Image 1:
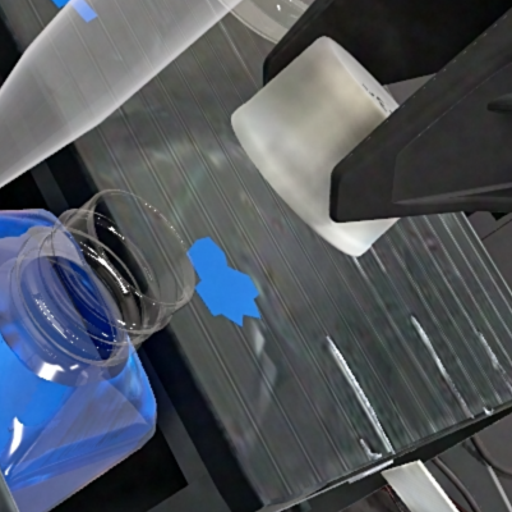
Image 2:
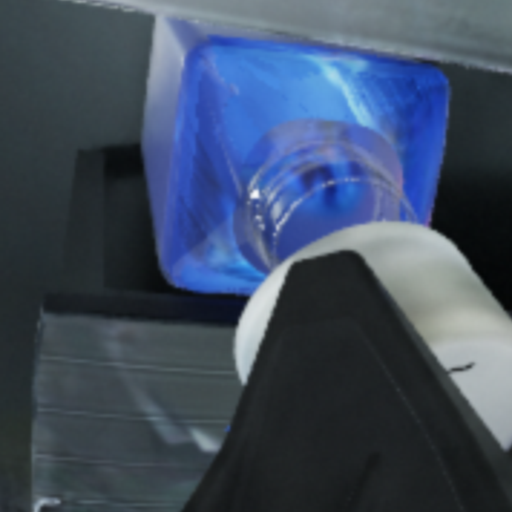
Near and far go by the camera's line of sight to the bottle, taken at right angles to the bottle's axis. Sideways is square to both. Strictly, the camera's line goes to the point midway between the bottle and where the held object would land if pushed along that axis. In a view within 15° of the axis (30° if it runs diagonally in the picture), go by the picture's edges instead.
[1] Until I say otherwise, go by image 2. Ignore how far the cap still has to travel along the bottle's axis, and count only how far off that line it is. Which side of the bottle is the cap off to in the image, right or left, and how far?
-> Left, 11.6 mm
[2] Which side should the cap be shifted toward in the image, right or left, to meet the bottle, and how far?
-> Right, 11.6 mm
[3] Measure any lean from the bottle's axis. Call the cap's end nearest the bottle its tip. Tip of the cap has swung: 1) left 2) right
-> 1
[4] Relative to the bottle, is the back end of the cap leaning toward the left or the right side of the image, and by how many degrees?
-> Toward the right side, 6 degrees
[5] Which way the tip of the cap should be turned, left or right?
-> It should be turned to the right.
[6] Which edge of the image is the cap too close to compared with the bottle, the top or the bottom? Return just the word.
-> top
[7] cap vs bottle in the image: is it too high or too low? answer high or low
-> high
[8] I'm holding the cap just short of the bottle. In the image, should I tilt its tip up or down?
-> Down
